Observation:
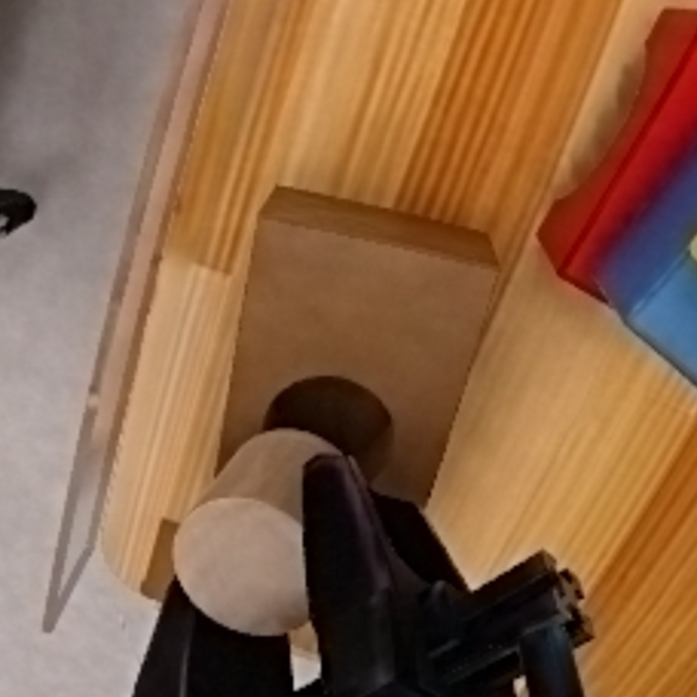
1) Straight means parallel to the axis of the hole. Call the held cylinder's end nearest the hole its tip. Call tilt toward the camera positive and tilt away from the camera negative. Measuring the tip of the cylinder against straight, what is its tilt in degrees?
-4°
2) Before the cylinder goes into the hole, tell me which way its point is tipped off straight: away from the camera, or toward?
Away
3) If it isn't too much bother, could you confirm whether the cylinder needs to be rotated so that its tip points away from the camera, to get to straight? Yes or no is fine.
No
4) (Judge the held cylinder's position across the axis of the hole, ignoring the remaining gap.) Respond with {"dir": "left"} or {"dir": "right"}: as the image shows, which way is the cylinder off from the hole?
{"dir": "left"}
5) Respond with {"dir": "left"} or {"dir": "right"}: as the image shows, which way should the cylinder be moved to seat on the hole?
{"dir": "right"}
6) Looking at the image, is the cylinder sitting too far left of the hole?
Yes
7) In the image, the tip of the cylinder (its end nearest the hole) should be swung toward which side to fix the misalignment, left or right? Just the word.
left
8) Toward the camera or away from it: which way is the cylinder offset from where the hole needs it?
Away
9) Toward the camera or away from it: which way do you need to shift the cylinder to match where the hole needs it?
Toward
